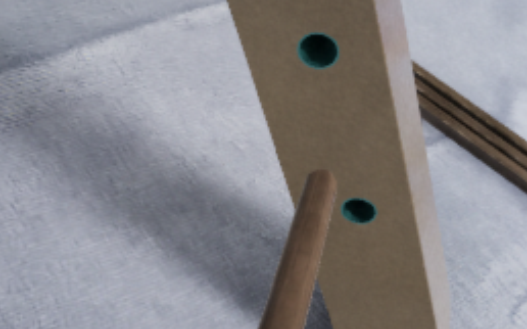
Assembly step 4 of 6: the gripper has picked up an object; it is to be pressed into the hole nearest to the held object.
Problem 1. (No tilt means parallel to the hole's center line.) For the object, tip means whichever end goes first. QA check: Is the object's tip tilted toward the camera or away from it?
The tip is tilted 3° away from the camera.
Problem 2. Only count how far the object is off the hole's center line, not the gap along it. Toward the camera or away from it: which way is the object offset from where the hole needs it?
Toward
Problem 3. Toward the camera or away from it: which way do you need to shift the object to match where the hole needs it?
Away
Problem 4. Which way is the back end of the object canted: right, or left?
It's canted left.
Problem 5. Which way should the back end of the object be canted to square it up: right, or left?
It should be canted right.
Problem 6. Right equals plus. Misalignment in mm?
5.8 mm
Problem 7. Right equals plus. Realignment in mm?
-5.8 mm
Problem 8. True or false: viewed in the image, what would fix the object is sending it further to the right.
False
